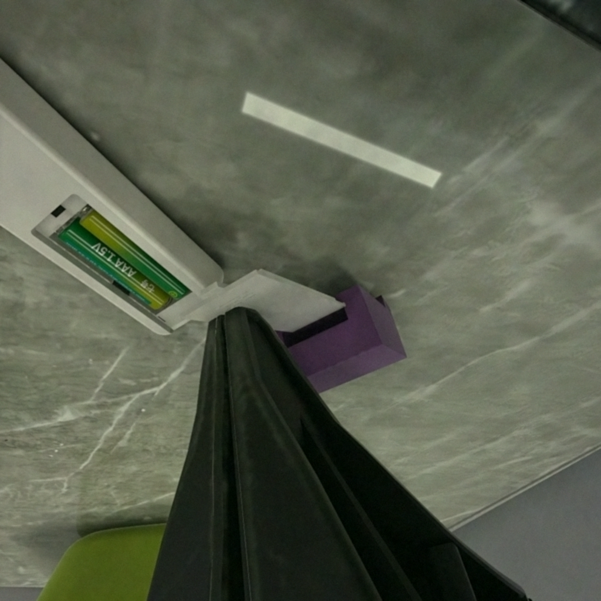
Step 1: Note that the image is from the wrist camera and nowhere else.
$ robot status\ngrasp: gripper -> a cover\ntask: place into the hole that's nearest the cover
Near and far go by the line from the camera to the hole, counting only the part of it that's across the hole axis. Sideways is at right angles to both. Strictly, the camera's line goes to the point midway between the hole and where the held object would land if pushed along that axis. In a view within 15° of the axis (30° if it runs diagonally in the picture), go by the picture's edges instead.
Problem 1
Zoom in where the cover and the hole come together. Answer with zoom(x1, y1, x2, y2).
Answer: zoom(160, 160, 430, 430)
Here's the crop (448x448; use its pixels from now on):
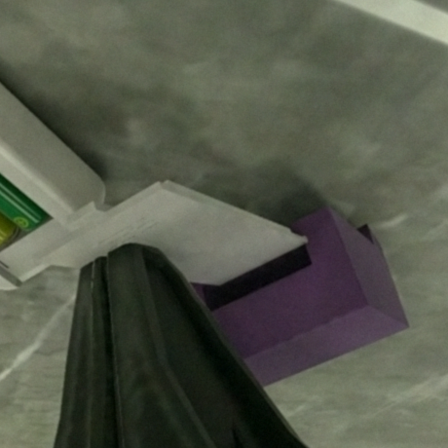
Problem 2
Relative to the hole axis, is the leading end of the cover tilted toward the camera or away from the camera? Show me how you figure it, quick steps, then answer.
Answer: If it were straight, the cover would be seen about 29° from end-on
It's seen about 23° from end-on
Its rear end leans 29 - 23 = 6° toward the camera, so its leading end points away from the camera
Final answer: away
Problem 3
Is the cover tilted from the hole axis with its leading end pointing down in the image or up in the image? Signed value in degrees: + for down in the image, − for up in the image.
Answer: -5
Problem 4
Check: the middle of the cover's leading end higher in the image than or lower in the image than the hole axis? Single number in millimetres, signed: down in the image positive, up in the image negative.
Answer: -3.9
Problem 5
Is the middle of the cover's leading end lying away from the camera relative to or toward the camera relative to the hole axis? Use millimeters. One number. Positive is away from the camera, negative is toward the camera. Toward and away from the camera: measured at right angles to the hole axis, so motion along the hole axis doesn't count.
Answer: -1.4
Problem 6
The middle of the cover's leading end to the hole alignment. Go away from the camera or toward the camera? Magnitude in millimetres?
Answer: away, 1.4 mm
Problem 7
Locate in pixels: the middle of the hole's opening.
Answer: x=254, y=276
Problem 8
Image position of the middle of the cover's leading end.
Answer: x=263, y=261
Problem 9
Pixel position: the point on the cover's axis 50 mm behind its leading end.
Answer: x=139, y=232
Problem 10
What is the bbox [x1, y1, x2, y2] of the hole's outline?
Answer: [201, 237, 312, 313]
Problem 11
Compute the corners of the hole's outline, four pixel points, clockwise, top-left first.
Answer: x=201, y=287, x=302, y=237, x=312, y=264, x=208, y=313
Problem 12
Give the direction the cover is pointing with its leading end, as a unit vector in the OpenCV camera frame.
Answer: [0.43, 0.13, 0.89]
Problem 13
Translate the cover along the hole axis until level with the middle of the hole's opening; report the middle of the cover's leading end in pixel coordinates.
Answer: x=266, y=263
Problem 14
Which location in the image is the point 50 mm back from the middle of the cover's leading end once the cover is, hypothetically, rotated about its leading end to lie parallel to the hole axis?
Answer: x=126, y=193
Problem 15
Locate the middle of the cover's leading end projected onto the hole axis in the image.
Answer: x=251, y=274
